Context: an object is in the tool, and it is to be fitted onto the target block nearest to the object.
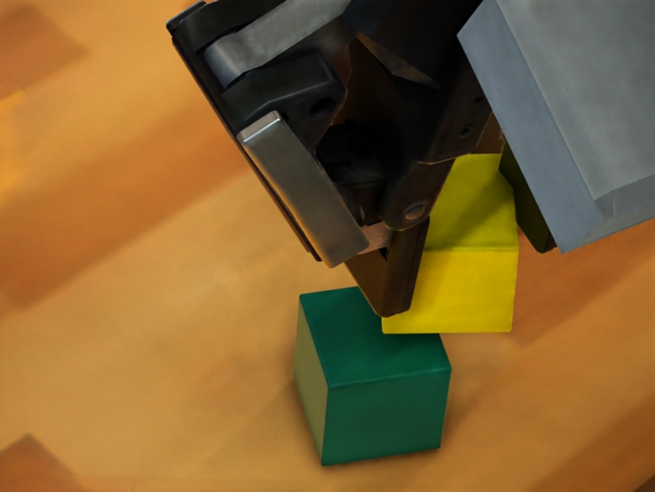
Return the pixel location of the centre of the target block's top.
[374, 330]
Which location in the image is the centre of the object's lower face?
[443, 286]
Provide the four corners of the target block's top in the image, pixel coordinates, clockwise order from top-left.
[297, 292], [419, 275], [453, 368], [328, 387]
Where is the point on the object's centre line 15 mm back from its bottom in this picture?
[446, 242]
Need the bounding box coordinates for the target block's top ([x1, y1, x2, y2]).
[297, 275, 453, 387]
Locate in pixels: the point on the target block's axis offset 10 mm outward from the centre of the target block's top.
[378, 300]
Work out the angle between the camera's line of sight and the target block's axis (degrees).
42
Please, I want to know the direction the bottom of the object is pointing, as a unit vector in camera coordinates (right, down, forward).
[-0.01, 0.67, 0.74]
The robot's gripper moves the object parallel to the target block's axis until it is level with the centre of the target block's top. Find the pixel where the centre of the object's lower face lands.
[440, 308]
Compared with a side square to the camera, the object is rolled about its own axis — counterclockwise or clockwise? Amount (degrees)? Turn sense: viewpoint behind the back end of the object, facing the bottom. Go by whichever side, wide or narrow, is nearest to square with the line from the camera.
6° counterclockwise
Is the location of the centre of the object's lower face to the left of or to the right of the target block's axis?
right
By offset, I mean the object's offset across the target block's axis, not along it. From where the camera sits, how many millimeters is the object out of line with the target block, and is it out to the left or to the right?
14.4 mm, to the right
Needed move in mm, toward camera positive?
9.1 mm
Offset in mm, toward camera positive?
-9.1 mm
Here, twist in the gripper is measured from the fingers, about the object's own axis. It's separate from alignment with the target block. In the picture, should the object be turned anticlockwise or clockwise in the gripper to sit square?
anticlockwise
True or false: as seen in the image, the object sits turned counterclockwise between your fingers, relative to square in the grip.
False
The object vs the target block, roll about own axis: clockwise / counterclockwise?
clockwise
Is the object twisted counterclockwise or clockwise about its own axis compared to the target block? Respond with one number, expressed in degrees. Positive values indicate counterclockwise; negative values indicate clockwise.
-12
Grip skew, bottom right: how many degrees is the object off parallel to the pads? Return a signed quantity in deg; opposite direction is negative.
0
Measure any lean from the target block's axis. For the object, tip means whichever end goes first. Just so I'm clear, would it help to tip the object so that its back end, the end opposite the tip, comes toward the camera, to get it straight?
No
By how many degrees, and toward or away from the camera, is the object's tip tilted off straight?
2 degrees, away from the camera.
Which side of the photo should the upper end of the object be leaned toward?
The right.
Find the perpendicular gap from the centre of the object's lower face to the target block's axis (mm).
17.1
